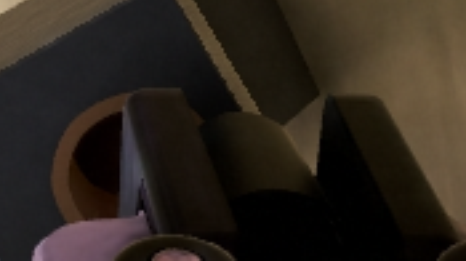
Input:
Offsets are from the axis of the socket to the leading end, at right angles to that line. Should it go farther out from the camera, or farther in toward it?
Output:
Farther out from the camera, 1.6 mm.
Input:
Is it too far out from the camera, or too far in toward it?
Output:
Too far in toward the camera, 1.6 mm.
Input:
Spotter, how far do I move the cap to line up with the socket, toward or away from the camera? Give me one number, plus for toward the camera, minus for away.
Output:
-1.6 mm
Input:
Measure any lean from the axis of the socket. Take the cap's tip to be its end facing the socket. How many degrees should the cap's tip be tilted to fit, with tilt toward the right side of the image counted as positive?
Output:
2°
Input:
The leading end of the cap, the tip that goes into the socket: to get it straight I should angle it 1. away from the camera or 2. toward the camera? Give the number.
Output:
1
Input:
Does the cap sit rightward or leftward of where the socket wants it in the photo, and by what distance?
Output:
Rightward, 12.4 mm
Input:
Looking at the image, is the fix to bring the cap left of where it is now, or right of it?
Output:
The fix is to bring it left.
